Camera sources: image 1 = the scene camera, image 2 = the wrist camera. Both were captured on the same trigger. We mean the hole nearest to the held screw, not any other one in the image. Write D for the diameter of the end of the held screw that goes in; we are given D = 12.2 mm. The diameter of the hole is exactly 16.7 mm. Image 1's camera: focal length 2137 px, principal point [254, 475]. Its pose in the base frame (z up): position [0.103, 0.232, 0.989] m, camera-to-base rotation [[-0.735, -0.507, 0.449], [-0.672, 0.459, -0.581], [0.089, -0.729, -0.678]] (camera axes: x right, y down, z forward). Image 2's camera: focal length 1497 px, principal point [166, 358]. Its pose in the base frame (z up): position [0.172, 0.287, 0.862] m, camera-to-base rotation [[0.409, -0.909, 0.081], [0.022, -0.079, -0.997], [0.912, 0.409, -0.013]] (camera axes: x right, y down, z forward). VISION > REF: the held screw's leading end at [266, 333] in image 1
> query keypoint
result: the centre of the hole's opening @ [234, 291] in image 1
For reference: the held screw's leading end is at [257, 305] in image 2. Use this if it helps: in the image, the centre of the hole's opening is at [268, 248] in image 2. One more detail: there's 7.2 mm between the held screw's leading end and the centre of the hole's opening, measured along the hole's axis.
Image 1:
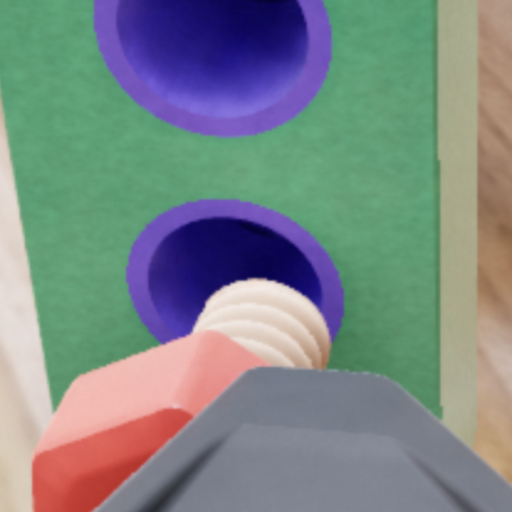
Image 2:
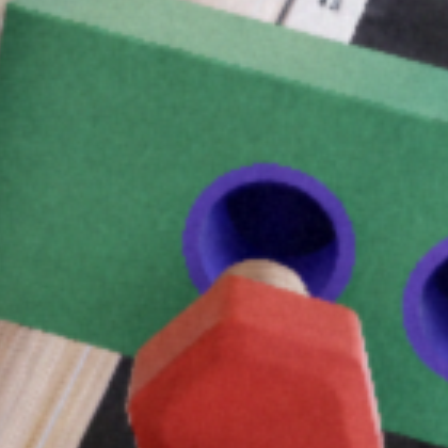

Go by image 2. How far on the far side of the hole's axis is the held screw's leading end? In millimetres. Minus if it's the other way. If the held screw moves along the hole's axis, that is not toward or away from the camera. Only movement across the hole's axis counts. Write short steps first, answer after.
Image 2: leading end at [257, 305], hole at [268, 248]
Image 1: leading end at [266, 333], hole at [234, 291]
Let g be the gap along the axis, d the offset away from image 2's camera, and s the offset to the right in image 2
s ≈ 1.3 mm
In image 2 it looks 6.6 mm out along the axis: 0.35 g + 0.94 d - 0.01 s = 6.6
In image 1 it looks 2.6 mm out along the axis: 0.63 g - 0.2 d - 0.75 s = 2.6
Solving: g = 7.1 mm, d = 4.4 mm
Answer: +4.4
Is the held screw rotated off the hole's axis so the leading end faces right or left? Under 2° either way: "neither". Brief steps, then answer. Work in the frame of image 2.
Leading end at [257, 305]
30 mm back along its center line: [256, 424]
If it were straight, that would be at [217, 415]
The difference has a component of 40.4 px right
At about 10.16 px/mm, that's 40.4 / 10.16 = 4.0 mm
Its tail end leans asin(4.0 / 30) = 8° that way, so its leading end points left
Answer: Left
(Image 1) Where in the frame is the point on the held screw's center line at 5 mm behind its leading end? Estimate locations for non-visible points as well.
[254, 361]
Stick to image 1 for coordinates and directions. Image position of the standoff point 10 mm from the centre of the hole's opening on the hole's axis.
[211, 356]
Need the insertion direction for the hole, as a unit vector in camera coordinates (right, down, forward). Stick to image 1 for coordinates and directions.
[0.21, -0.65, 0.73]
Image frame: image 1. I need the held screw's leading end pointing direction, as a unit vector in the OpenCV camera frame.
[0.22, -0.55, 0.81]
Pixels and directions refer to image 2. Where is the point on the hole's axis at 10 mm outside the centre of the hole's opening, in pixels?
[257, 276]
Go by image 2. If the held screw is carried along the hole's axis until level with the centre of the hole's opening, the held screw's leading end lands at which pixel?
[265, 284]
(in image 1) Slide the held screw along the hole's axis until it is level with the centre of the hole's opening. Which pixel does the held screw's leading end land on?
[281, 287]
